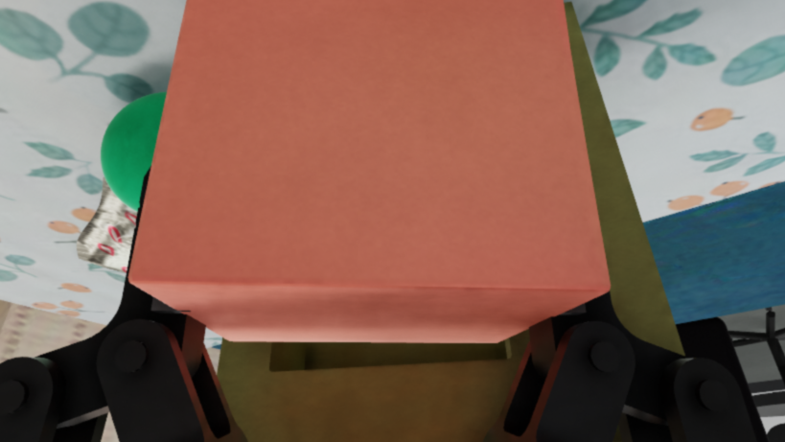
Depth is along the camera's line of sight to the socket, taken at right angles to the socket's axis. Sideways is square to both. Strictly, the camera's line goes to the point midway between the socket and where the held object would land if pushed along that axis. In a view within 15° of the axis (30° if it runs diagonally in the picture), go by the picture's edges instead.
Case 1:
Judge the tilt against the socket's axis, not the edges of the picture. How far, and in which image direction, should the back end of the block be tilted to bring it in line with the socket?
10° to the left

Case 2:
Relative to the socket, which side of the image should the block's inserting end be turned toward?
Right

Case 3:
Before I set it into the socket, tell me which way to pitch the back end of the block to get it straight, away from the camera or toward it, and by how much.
Away from the camera by 14°
